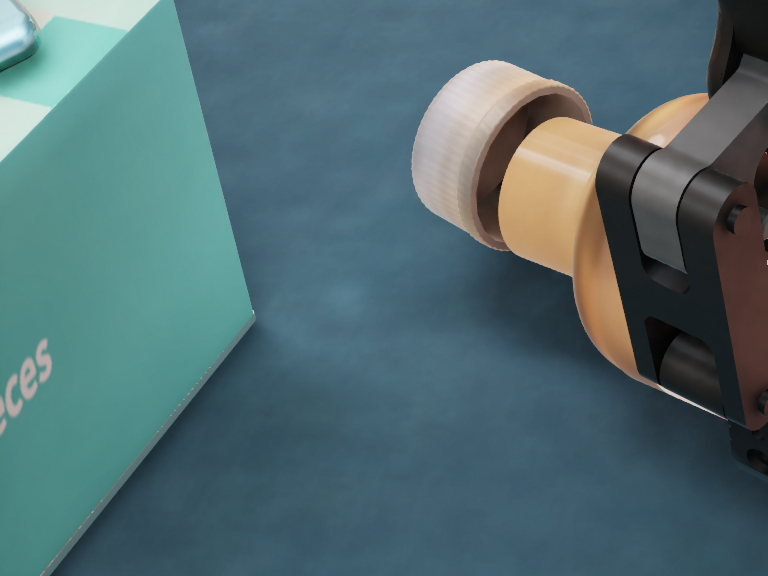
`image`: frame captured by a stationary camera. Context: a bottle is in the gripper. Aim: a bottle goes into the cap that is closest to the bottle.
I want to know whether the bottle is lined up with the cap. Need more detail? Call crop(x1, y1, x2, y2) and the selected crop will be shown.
crop(400, 60, 700, 360)
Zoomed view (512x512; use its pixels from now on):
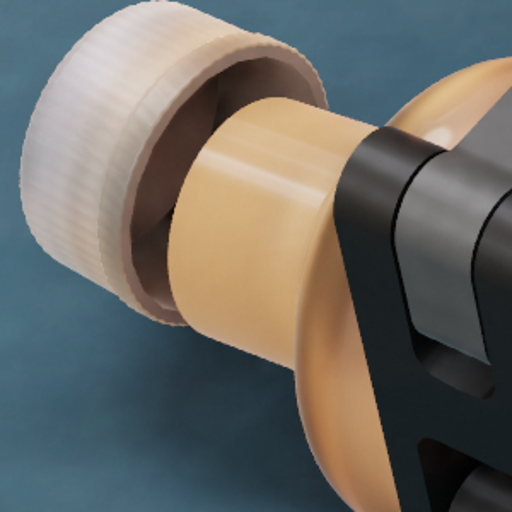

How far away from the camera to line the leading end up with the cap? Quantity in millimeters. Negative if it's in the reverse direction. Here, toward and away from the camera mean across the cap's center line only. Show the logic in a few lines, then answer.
Leading end at x=251, y=219, cap at x=226, y=186
Gap along the axis ≈ 4.1 mm
Pushed straight in, it lands at x=229, y=207
Its miss has a component of 12.0 px further from the camera
Scale that way ≈ 4.35 px/mm
Offset = 12.0 / 4.35 = 2.8 mm
Answer: -2.8

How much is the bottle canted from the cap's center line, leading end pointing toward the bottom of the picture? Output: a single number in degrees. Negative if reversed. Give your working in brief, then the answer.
Leading end at x=251, y=219
10 mm back along its center line: x=308, y=239
If it were straight, that would be at x=305, y=246
The difference has a component of 7.6 px toward the top of the picture
At about 7.5 px/mm, that's 7.6 / 7.5 = 1.0 mm
Its back end leans asin(1.0 / 10) = 6° that way, so its leading end points toward the bottom of the picture
Answer: 6

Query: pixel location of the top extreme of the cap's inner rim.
x=289, y=62

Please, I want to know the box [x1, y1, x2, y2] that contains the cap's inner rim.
[130, 57, 319, 312]

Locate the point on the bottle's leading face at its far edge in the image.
x=316, y=251

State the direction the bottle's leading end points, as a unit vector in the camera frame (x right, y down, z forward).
[-0.71, -0.30, 0.63]

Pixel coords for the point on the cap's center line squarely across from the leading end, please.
x=249, y=197
